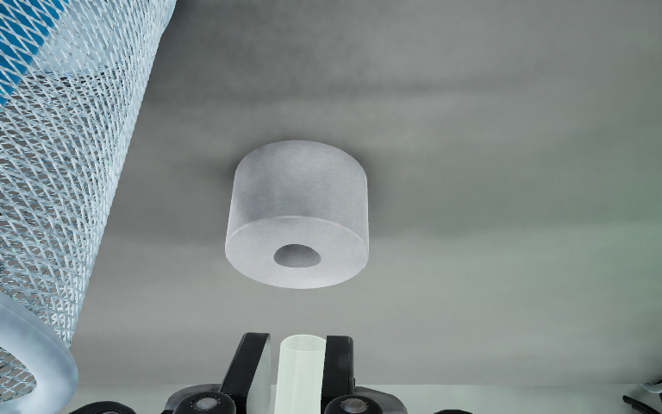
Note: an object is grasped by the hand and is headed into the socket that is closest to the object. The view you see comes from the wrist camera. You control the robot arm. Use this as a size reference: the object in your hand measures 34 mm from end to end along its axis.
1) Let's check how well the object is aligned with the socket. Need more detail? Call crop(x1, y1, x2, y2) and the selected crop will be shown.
crop(180, 144, 450, 414)
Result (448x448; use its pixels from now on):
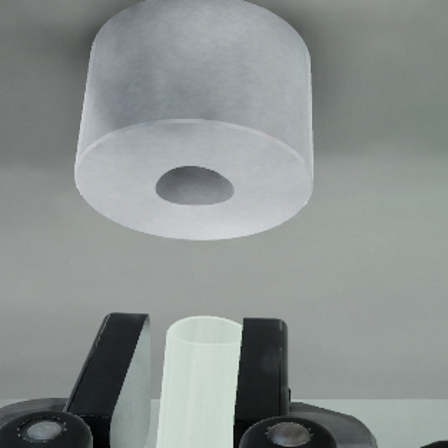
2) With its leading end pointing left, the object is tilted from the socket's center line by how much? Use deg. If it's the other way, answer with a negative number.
-1
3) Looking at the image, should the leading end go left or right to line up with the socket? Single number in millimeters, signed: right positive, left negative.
-4
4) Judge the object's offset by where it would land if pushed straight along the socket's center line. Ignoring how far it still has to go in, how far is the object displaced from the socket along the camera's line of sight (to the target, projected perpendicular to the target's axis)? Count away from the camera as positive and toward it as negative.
-5 mm
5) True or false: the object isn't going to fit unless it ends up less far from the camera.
False
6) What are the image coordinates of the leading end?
(209, 332)
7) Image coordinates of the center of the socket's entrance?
(194, 187)
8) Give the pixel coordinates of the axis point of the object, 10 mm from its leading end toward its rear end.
(205, 388)
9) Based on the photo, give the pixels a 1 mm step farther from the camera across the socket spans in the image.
2.5
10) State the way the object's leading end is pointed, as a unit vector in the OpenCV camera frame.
[0.04, -0.83, 0.55]
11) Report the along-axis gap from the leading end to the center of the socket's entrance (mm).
32
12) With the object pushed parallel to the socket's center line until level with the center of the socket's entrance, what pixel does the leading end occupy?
(215, 174)
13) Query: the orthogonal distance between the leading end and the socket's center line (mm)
7
